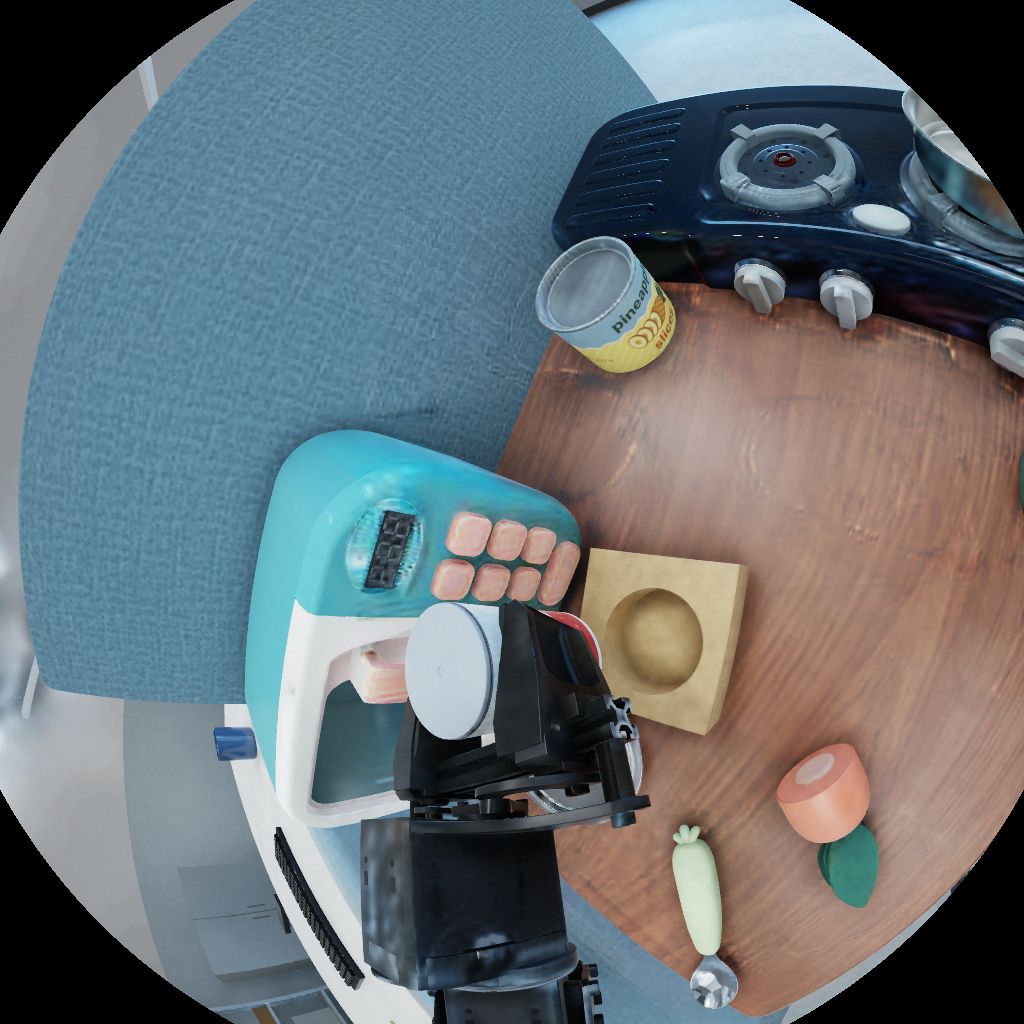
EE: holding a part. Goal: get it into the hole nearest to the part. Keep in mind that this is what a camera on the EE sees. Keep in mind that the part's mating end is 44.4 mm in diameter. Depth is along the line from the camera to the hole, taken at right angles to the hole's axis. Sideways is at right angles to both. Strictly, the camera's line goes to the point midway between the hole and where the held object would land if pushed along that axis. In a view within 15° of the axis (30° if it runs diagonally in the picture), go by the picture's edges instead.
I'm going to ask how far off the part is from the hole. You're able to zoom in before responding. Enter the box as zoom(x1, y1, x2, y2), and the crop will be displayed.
zoom(340, 410, 760, 830)
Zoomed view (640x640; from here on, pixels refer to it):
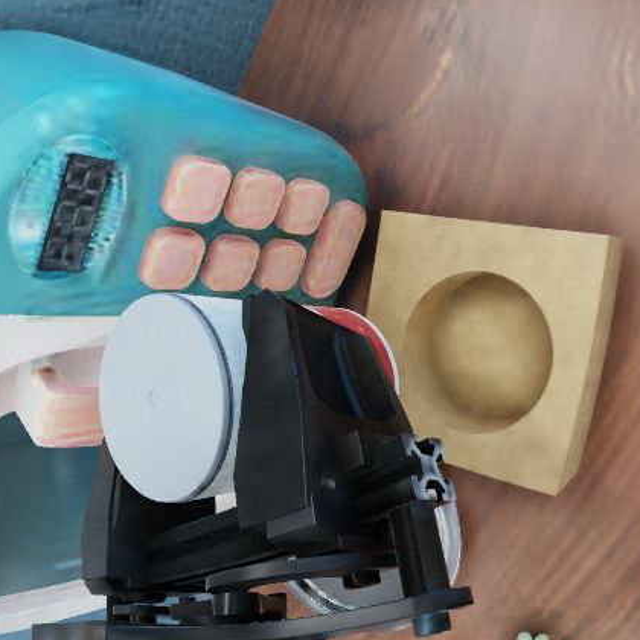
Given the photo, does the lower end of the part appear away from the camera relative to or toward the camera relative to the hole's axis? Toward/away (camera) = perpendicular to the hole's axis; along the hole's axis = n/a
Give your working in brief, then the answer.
Leading end at (333, 386), hole at (473, 353)
Gap along the axis ≈ 35.2 mm
Pushed straight in, it lands at (398, 371)
Its miss has a component of 77.3 px away from the camera
Scale that way ≈ 2.86 px/mm
Offset = 77.3 / 2.86 = 27.0 mm
So: away
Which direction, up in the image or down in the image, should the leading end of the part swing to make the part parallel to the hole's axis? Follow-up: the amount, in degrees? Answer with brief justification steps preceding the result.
Leading end at (333, 386)
50 mm back along its center line: (189, 397)
If it were straight, that would be at (194, 413)
The difference has a component of 16.9 px up in the image
At about 4.53 px/mm, that's 16.9 / 4.53 = 3.7 mm
Its rear end leans asin(3.7 / 50) = 4° that way, so its leading end points down in the image
So: up, 4°
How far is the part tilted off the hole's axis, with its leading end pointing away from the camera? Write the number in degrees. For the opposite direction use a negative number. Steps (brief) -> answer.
Leading end at (333, 386)
50 mm back along its center line: (189, 397)
If it were straight, that would be at (194, 413)
The difference has a component of 2.5 px away from the camera
At about 2.95 px/mm, that's 2.5 / 2.95 = 0.8 mm
Its rear end leans asin(0.8 / 50) = 1° that way, so its leading end points toward the camera
So: -1
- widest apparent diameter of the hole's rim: 163 px
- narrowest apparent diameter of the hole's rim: 150 px
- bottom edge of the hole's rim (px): (492, 432)
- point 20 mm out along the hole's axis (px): (444, 362)
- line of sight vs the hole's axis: 24°
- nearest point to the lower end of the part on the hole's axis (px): (418, 369)
